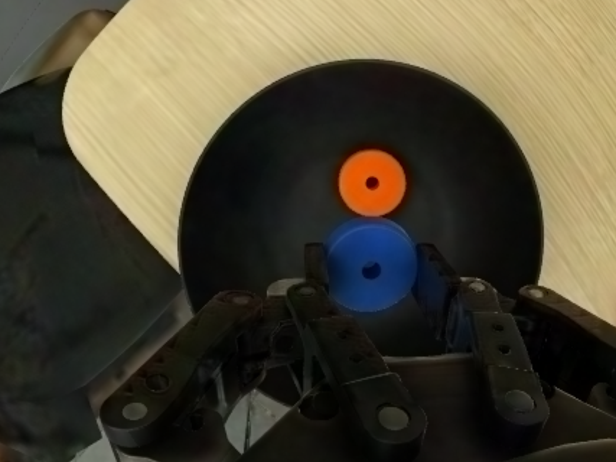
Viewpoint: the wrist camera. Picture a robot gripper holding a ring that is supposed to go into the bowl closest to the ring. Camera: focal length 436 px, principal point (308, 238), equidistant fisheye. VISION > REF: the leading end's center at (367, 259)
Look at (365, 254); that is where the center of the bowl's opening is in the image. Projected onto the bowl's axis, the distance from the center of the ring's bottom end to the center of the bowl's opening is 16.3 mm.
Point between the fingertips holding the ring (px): (368, 264)
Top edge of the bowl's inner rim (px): (367, 61)
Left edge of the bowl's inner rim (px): (180, 252)
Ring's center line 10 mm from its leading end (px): (371, 270)
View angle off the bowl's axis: 12.7°
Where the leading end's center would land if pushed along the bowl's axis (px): (364, 251)
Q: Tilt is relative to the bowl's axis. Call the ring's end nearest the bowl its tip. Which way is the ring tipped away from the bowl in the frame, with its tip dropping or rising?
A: rising
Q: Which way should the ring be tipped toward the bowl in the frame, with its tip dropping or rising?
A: dropping
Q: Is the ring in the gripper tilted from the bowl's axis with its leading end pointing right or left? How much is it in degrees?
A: Left, 5.0°
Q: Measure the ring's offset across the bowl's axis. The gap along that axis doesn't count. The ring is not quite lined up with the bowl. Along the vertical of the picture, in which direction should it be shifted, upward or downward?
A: Downward
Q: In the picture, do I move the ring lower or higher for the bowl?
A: Move it lower in the picture.
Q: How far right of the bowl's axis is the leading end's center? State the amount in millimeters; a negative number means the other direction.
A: -1
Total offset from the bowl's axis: 2 mm
